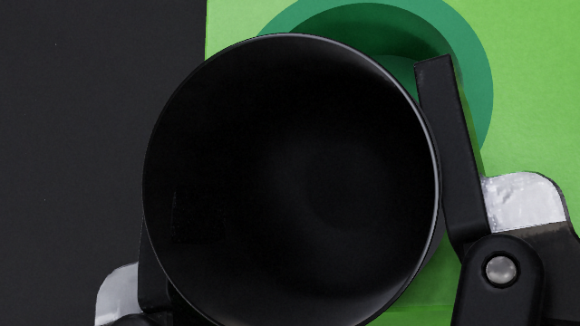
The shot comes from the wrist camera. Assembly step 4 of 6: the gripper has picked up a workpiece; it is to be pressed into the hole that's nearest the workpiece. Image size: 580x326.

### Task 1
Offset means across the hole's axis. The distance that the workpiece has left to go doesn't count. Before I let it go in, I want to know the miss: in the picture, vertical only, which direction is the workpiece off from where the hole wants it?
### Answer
Down
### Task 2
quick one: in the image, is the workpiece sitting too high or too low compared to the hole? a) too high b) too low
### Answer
b
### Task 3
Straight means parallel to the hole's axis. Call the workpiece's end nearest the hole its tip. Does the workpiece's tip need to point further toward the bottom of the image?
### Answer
Yes
